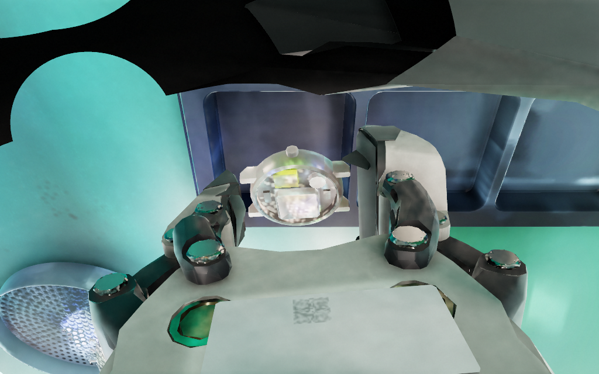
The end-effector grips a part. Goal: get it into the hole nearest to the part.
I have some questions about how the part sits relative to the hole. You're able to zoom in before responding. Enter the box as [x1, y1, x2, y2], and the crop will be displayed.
[90, 24, 440, 374]
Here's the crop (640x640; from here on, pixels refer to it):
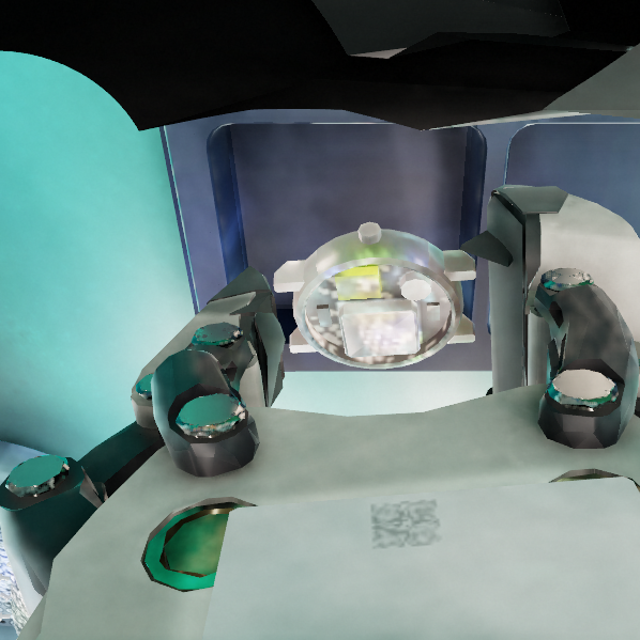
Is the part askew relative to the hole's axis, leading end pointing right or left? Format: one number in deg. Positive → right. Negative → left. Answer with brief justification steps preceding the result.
Leading end at (378, 286)
10 mm back along its center line: (378, 318)
If it were straight, that would be at (377, 313)
The difference has a component of 0.8 px right
At about 4.64 px/mm, that's 0.8 / 4.64 = 0.2 mm
Its tail end leans asin(0.2 / 10) = 1° that way, so its leading end points left
Answer: -1
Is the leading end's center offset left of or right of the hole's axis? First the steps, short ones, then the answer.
Leading end at (378, 286), hole at (350, 244)
Gap along the axis ≈ 17.1 mm
Pushed straight in, it lands at (378, 243)
Its miss has a component of 28.3 px right
Scale that way ≈ 4.12 px/mm
Offset = 28.3 / 4.12 = 6.9 mm
Answer: right
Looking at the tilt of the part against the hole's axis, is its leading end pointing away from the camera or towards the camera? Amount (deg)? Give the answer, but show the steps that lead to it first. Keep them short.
Leading end at (378, 286)
10 mm back along its center line: (378, 318)
If it were straight, that would be at (377, 313)
The difference has a component of 5.2 px away from the camera
At about 3.6 px/mm, that's 5.2 / 3.6 = 1.4 mm
Its tail end leans asin(1.4 / 10) = 8° that way, so its leading end points towards the camera
Answer: 8° towards
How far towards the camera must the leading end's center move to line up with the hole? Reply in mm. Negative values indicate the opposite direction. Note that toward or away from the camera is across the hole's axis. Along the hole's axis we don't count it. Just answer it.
-0.5
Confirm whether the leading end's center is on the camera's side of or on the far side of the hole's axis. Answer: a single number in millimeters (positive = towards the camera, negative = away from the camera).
0.5
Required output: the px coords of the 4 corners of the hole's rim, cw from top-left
(204, 124), (487, 123), (468, 342), (237, 342)
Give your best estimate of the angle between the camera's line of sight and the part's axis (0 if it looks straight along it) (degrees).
45
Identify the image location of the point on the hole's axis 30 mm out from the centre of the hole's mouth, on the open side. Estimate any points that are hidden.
(345, 322)
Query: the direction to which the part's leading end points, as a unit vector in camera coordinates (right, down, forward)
[-0.01, -0.72, 0.69]
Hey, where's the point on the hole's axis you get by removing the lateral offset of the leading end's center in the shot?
(347, 286)
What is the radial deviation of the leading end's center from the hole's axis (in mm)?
6.9
